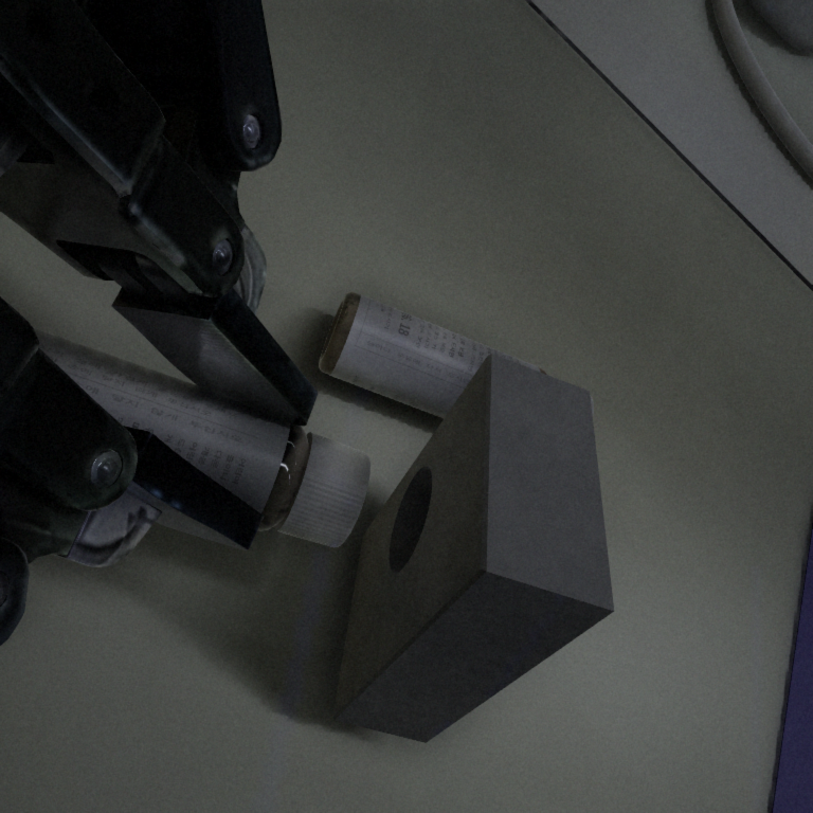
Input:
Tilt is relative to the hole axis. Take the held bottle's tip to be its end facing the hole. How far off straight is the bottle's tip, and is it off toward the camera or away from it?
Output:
4°, away from the camera
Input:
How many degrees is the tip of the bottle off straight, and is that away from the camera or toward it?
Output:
4°, away from the camera
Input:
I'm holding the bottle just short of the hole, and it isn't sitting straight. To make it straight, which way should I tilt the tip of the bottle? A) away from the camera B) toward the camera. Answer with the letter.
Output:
B
